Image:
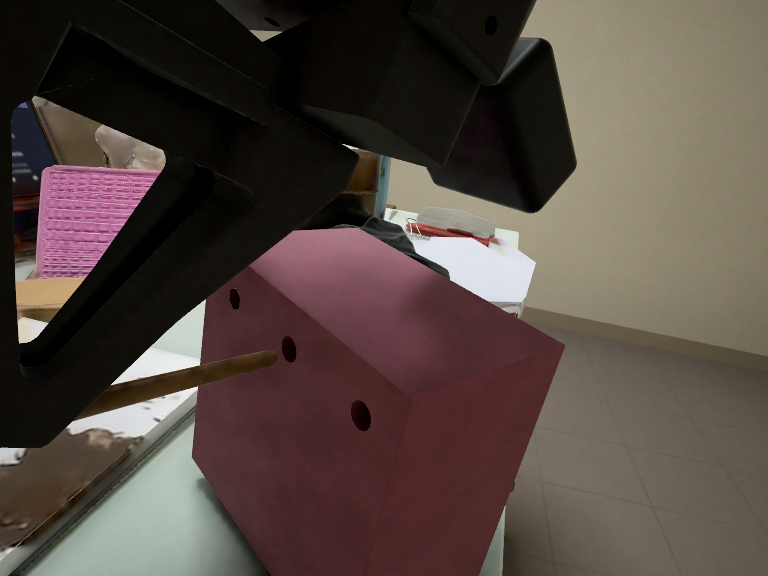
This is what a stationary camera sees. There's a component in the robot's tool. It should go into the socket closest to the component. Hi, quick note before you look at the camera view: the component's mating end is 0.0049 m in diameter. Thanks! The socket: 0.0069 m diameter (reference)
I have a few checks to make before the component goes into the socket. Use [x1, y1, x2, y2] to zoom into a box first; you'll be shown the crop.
[130, 230, 320, 420]
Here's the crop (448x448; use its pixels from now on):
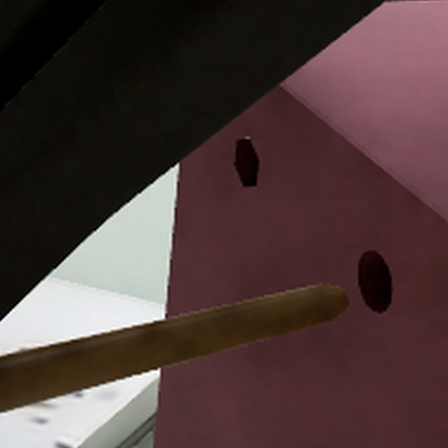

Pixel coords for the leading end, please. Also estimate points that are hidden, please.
[342, 298]

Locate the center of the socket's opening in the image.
[374, 281]

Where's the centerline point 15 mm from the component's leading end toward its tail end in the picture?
[206, 332]

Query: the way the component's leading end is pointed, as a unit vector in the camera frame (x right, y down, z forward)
[0.75, -0.14, 0.64]

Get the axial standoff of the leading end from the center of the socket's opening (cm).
0.51 cm

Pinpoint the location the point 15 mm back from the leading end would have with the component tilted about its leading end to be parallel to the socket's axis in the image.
[207, 328]

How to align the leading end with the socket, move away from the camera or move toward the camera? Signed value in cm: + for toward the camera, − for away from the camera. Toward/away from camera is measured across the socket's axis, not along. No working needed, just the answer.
-0.14

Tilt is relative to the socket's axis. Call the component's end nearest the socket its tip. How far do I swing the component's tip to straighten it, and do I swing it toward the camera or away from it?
2°, away from the camera

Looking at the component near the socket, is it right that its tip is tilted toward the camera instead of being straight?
Yes

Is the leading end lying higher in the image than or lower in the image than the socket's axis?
Lower

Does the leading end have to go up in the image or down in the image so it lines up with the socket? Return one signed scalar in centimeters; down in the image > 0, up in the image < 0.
-0.10
